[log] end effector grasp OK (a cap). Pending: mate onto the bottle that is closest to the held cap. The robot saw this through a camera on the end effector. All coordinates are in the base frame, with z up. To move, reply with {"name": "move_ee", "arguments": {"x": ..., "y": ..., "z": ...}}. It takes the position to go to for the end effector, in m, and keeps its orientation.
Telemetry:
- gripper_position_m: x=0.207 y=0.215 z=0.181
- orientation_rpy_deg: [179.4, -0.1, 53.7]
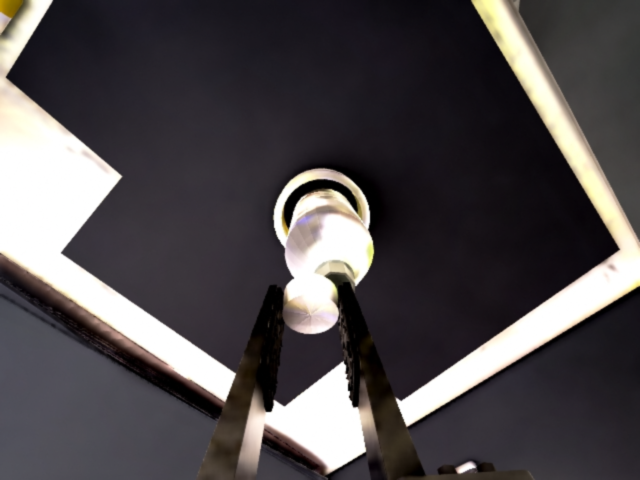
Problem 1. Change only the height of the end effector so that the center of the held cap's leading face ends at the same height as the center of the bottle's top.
{"name": "move_ee", "arguments": {"x": 0.207, "y": 0.215, "z": 0.175}}
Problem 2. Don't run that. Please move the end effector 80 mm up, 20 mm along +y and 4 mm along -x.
{"name": "move_ee", "arguments": {"x": 0.203, "y": 0.235, "z": 0.261}}
